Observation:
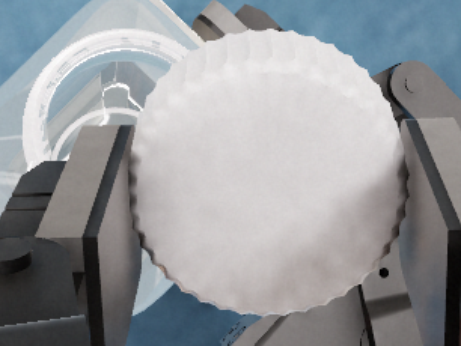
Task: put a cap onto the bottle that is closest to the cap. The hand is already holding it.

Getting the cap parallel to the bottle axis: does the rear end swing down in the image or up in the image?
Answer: Up
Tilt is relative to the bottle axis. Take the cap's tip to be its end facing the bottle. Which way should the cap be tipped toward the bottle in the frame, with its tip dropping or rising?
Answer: dropping
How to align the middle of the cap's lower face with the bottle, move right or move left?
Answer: Left
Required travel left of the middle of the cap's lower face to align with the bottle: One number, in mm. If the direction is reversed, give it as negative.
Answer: 18
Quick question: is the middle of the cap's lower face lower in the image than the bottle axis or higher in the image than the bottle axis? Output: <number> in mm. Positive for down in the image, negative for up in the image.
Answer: 7
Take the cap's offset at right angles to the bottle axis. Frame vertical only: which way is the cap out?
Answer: Toward the bottom
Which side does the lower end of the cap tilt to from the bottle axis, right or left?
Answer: Right
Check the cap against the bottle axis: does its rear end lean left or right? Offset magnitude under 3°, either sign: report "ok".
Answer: Left
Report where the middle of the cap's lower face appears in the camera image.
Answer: (266, 153)
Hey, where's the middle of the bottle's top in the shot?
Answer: (128, 123)
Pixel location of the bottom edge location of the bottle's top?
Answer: (126, 213)
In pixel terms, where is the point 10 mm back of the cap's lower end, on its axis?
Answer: (267, 183)
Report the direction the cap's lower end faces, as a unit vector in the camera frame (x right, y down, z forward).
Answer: [-0.01, -0.32, 0.95]
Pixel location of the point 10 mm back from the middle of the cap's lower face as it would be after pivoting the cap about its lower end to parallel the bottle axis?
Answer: (276, 149)
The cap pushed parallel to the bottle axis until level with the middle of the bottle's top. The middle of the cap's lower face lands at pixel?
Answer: (235, 167)
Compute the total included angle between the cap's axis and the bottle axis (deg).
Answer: 27
